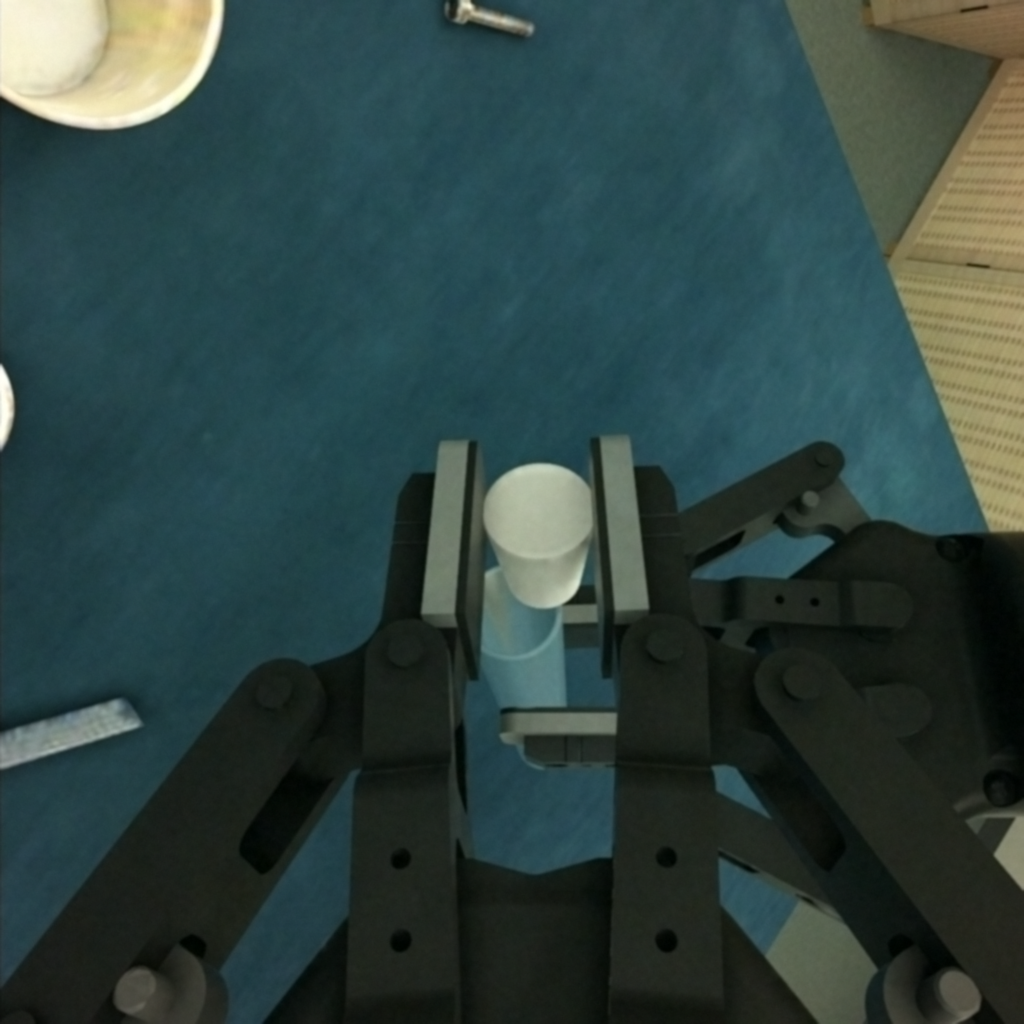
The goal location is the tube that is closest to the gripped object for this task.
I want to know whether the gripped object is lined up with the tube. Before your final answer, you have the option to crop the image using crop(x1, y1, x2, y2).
crop(400, 420, 650, 670)
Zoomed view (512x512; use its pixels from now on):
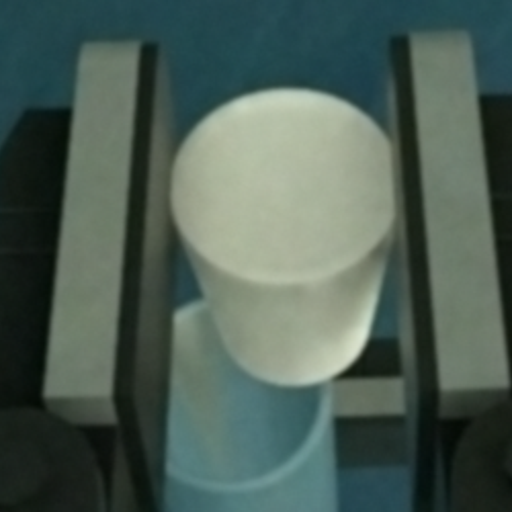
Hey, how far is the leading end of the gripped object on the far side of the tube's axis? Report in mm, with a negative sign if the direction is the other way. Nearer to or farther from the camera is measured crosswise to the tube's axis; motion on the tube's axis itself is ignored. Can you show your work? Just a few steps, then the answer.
Leading end at [294, 320], tube at [228, 389]
Gap along the axis ≈ 5.2 mm
Pushed straight in, it lands at [296, 336]
Its miss has a component of 40.7 px farther from the camera
Scale that way ≈ 9.3 px/mm
Offset = 40.7 / 9.3 = 4.4 mm
Answer: +4.4
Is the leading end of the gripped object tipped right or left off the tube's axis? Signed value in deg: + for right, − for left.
-2
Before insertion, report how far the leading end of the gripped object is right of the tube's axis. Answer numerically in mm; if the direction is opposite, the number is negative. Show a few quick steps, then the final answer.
Leading end at [294, 320], tube at [228, 389]
Gap along the axis ≈ 5.2 mm
Pushed straight in, it lands at [296, 336]
Its miss has a component of 74.9 px right
Scale that way ≈ 9.7 px/mm
Offset = 74.9 / 9.7 = 7.7 mm
Answer: +7.7
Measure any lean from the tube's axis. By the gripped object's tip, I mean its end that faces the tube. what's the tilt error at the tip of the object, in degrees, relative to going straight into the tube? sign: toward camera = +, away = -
+9°
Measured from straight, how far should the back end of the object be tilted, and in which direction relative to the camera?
9°, toward the camera
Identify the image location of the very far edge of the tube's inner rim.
[215, 303]
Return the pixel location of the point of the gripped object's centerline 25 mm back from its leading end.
[285, 188]
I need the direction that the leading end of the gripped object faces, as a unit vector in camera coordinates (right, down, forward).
[0.06, 0.53, 0.84]
